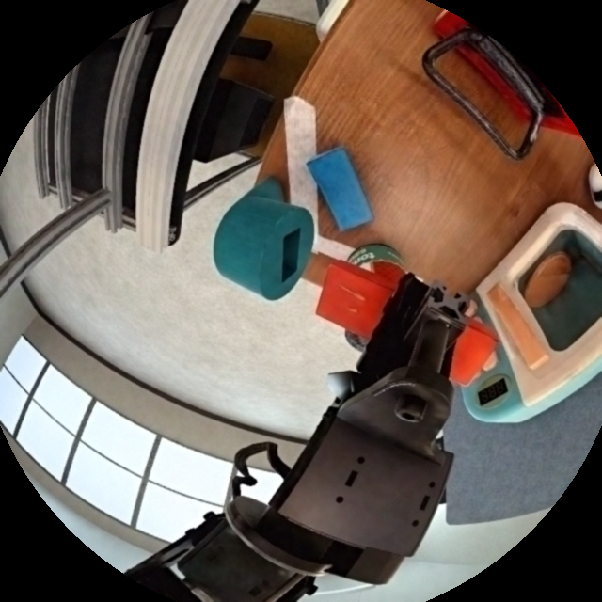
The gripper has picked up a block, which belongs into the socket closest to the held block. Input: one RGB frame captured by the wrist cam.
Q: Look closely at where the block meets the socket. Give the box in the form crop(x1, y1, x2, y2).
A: crop(150, 130, 500, 480)
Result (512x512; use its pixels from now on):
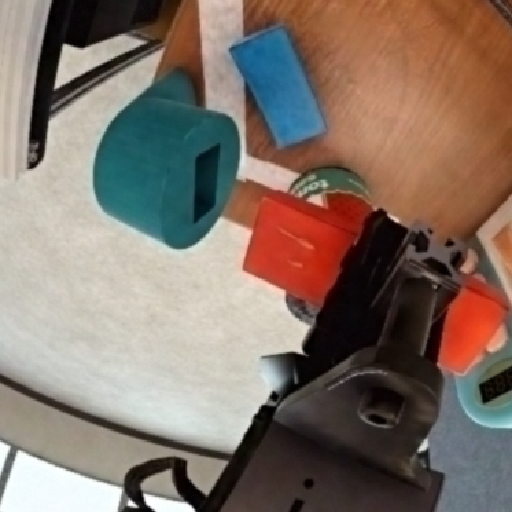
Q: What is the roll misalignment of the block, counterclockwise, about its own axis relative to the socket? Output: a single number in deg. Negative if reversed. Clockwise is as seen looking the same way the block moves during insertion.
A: -17
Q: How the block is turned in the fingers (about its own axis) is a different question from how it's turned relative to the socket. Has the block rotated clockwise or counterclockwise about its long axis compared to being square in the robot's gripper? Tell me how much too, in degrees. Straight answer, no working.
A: 26 degrees clockwise
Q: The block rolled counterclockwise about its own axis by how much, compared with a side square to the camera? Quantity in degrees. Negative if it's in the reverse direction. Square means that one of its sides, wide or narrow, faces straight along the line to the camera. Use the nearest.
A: +22
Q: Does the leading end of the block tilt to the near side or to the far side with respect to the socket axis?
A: far side
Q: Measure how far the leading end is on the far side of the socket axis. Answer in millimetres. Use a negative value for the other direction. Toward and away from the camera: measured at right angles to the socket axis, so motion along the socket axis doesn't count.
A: -6.3
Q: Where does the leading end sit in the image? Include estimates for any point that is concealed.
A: [259, 229]
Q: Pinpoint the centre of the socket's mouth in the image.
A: [206, 184]
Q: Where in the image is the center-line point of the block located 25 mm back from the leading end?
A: [324, 258]
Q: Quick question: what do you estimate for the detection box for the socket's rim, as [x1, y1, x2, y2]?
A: [193, 142, 220, 225]
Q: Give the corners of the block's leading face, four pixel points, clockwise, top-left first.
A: [261, 194], [277, 188], [257, 257], [240, 270]
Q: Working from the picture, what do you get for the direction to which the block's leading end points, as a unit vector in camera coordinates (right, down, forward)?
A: [-0.84, -0.40, 0.37]
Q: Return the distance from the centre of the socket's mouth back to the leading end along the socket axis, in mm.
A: 28.9
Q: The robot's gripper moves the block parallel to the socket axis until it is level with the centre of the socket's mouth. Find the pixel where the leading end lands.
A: [191, 200]
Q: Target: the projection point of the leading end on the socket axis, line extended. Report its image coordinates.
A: [272, 210]
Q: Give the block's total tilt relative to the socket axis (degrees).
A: 2
